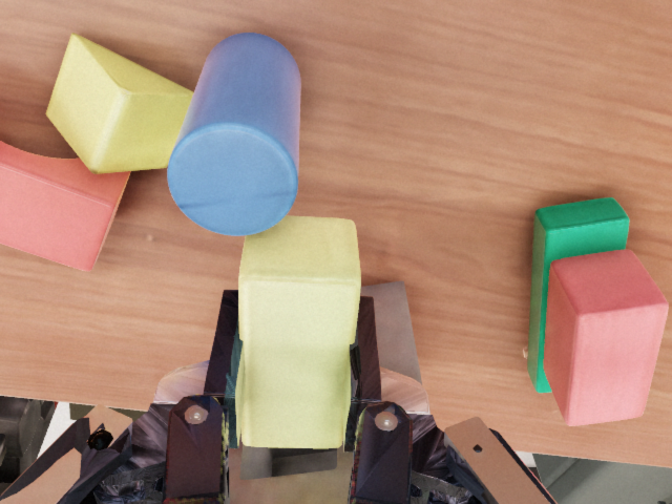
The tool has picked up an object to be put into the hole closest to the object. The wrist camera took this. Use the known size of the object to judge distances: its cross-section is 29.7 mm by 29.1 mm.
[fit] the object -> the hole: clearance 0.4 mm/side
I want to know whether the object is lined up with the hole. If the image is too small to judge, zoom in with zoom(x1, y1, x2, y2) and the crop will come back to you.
zoom(110, 154, 460, 504)
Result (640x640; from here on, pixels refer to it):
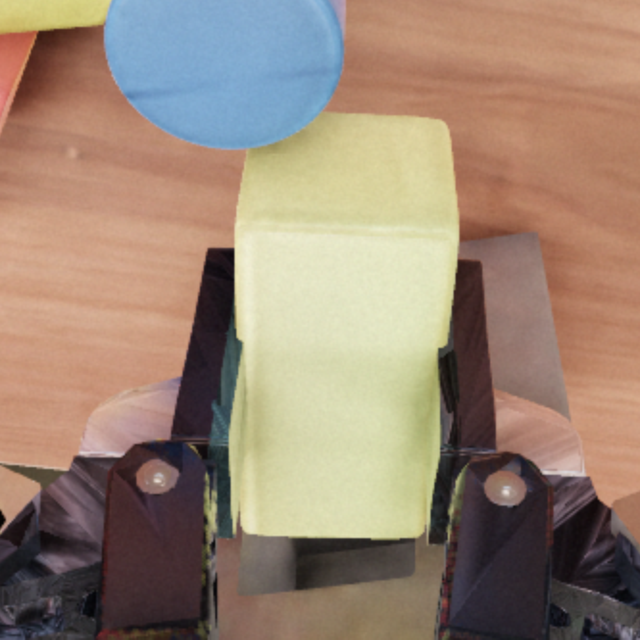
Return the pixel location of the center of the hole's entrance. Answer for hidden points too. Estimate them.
(328, 507)
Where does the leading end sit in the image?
(335, 468)
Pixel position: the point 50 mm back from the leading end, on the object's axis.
(347, 227)
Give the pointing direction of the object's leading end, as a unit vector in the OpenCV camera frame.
[-0.07, 0.83, 0.55]
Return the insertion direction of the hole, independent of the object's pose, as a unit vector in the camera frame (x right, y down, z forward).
[0.16, 0.77, 0.62]
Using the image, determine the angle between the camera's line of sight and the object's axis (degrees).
42°
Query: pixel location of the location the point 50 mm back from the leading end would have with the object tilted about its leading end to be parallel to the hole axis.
(261, 251)
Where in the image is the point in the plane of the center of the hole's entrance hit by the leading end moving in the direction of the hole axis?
(347, 503)
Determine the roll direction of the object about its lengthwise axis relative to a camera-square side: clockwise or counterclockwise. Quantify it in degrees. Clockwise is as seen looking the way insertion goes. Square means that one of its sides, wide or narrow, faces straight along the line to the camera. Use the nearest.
0°
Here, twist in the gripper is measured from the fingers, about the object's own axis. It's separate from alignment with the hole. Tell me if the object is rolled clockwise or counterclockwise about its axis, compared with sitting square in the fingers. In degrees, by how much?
counterclockwise, 1°
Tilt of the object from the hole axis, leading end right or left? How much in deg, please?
left, 14°
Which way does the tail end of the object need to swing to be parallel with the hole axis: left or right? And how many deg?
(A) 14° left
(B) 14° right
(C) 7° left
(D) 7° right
A
